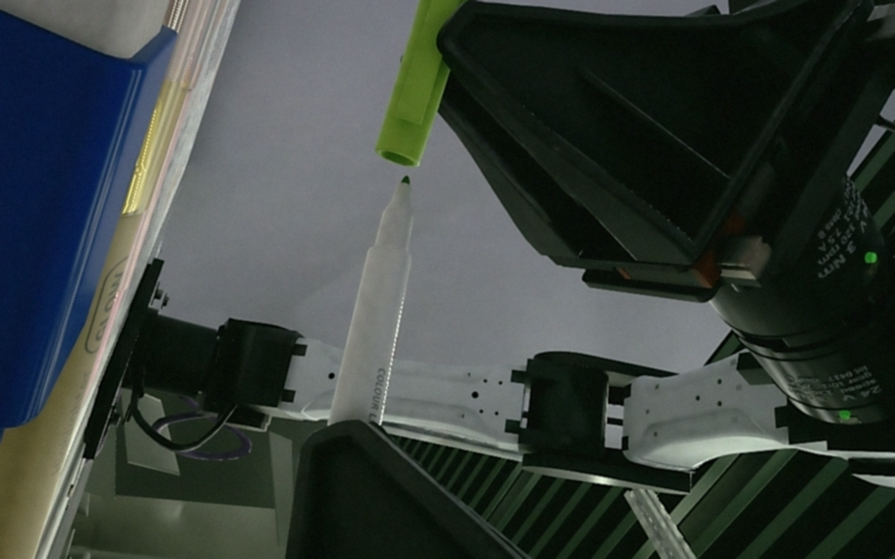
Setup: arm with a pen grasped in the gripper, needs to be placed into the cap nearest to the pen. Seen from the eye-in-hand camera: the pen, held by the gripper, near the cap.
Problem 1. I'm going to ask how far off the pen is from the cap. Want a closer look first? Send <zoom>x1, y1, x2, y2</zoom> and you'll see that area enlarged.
<zoom>320, 90, 490, 260</zoom>
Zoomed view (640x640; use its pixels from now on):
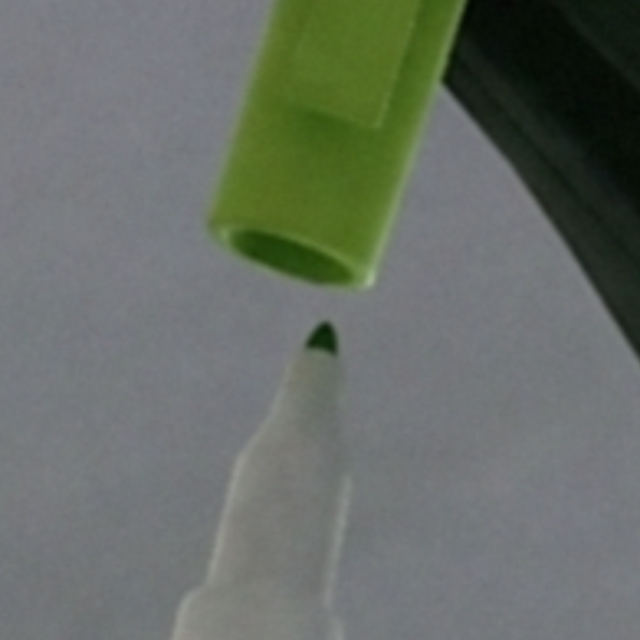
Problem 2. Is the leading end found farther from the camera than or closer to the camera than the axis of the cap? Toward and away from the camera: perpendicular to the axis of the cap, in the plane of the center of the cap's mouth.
farther
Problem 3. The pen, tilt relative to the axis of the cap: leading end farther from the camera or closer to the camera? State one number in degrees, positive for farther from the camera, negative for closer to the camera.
26
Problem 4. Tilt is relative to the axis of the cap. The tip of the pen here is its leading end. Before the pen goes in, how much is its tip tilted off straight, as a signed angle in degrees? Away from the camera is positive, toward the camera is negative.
+26°
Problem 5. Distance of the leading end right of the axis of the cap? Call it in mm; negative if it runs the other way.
3.6
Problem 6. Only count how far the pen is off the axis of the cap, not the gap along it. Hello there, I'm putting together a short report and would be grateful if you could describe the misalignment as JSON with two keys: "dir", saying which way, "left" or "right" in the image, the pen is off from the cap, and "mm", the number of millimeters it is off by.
{"dir": "right", "mm": 3.6}
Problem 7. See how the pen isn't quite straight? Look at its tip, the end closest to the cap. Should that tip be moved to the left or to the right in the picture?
Right
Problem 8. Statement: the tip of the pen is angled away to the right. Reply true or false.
false
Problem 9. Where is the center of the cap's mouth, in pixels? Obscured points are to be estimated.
[288, 255]
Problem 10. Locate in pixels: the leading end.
[327, 322]
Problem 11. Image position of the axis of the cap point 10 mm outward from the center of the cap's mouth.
[240, 405]
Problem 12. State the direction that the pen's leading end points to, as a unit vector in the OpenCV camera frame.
[0.13, -0.86, 0.49]
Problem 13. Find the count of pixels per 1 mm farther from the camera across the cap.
3.7
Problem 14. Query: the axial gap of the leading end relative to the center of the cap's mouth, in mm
1.9
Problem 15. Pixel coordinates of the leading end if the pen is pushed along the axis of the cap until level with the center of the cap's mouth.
[335, 295]
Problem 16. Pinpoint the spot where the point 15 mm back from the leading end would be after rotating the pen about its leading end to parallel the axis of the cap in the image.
[258, 538]
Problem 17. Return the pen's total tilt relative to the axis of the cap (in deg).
27
